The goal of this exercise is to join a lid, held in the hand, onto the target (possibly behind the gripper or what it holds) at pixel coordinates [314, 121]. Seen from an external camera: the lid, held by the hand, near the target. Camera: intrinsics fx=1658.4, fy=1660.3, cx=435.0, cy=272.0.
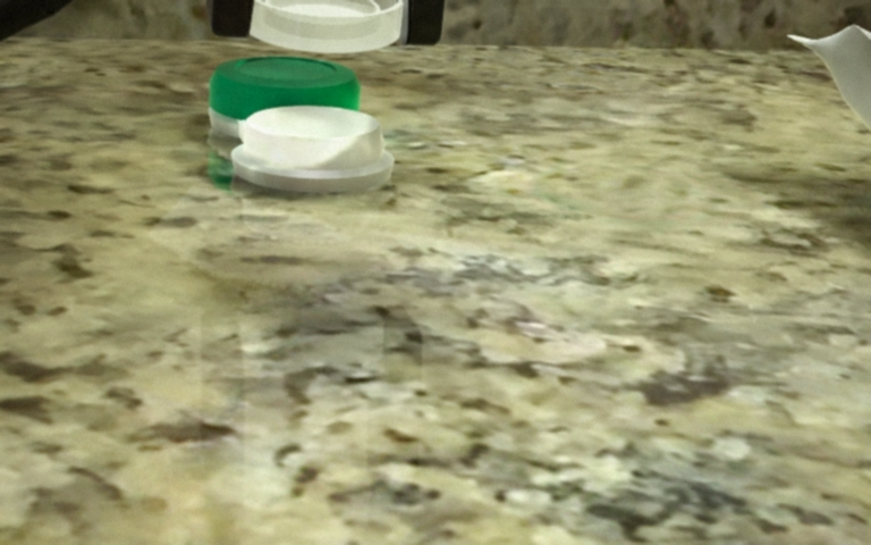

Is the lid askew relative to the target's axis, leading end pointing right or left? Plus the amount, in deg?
left, 1°
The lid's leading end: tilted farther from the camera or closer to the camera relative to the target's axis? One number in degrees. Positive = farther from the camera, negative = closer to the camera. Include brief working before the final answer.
If it were straight, the lid would be seen about 78° from end-on
It's seen about 72° from end-on
Its top leans 78 - 72 = 6° closer to the camera, so its leading end points farther from the camera
So: 6
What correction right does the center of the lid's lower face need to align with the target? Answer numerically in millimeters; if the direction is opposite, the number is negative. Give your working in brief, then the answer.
Leading end at (321, 26), target at (314, 121)
Gap along the axis ≈ 19.3 mm
Pushed straight on, it lands at (317, 123)
Its miss has a component of 3.5 px right
Scale that way ≈ 5.09 px/mm
Offset = 3.5 / 5.09 = 0.7 mm
So: -0.7
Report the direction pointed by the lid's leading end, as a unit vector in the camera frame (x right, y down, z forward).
[-0.09, 0.90, 0.44]
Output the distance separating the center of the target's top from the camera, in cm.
33.0 cm
